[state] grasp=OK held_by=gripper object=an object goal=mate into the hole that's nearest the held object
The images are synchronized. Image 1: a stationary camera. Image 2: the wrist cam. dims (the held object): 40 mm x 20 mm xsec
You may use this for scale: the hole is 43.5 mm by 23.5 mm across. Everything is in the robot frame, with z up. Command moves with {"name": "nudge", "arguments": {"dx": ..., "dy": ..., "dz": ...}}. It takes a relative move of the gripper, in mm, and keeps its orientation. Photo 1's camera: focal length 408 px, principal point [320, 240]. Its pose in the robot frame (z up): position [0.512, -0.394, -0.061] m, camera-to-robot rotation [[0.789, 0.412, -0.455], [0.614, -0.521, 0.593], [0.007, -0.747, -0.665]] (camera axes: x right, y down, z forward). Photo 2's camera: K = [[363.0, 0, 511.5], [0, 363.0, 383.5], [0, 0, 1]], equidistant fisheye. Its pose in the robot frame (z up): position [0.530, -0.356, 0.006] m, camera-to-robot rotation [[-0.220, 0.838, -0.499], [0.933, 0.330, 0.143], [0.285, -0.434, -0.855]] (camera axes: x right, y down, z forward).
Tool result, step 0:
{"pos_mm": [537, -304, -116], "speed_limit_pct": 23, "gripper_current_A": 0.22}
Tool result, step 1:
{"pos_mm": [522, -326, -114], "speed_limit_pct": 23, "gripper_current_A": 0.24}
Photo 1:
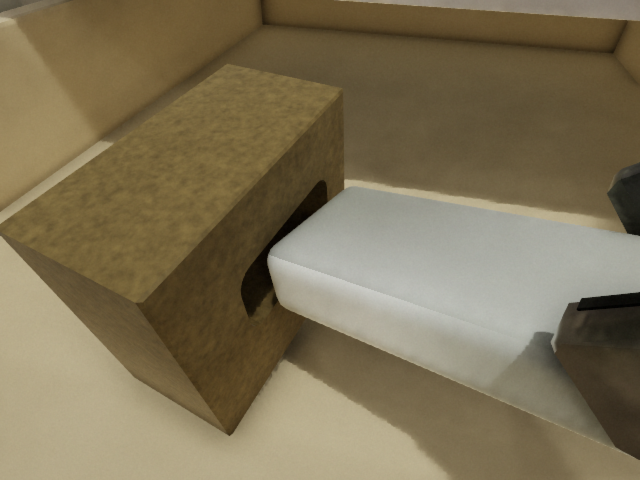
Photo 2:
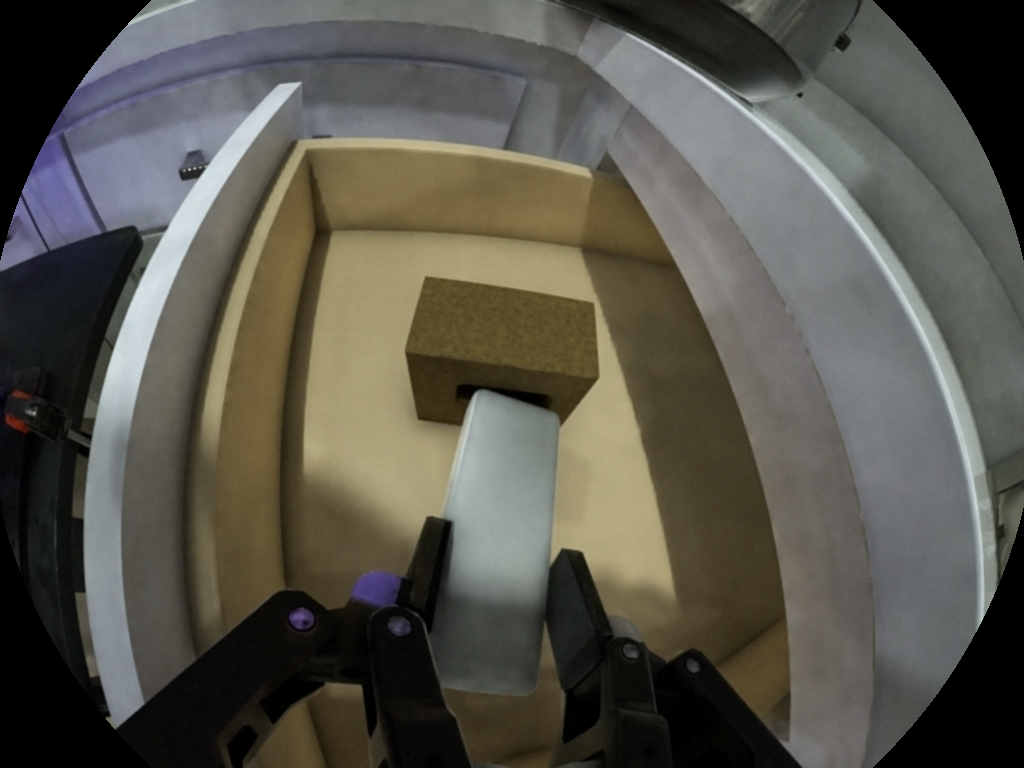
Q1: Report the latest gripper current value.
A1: 0.24 A

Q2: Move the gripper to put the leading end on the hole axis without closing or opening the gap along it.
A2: {"name": "nudge", "arguments": {"dx": 1, "dy": -5, "dz": -2}}

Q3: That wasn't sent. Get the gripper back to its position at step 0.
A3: {"name": "nudge", "arguments": {"dx": 15, "dy": 22, "dz": -2}}
